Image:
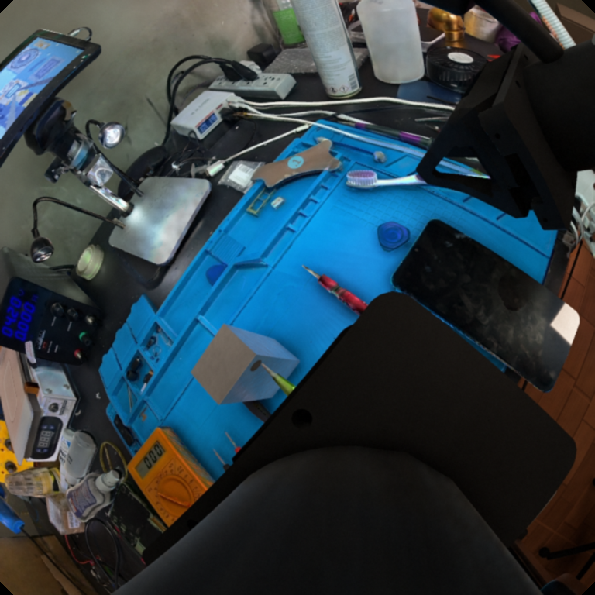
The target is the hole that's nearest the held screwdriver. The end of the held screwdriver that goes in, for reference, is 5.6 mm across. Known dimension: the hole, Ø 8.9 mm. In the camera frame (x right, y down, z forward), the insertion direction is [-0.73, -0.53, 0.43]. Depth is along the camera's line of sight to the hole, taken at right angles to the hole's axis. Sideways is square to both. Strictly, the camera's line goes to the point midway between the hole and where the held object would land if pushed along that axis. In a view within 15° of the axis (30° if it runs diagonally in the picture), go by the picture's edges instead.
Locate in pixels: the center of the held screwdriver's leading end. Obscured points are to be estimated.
(261, 363)
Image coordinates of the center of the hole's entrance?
(256, 365)
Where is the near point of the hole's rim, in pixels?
(253, 363)
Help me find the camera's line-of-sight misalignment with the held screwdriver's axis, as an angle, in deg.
68°
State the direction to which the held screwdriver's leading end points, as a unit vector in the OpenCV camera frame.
[-0.72, -0.55, 0.42]
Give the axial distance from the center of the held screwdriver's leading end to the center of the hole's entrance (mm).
3.0 mm
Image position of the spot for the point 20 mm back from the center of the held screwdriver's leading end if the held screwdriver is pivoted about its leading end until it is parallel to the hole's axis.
(286, 386)
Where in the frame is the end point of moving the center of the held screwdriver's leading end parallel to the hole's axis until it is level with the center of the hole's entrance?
(258, 360)
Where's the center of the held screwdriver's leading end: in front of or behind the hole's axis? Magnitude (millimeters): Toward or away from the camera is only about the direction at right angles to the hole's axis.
In front, 2.6 mm
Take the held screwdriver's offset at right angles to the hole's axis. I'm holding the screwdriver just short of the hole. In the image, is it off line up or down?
up
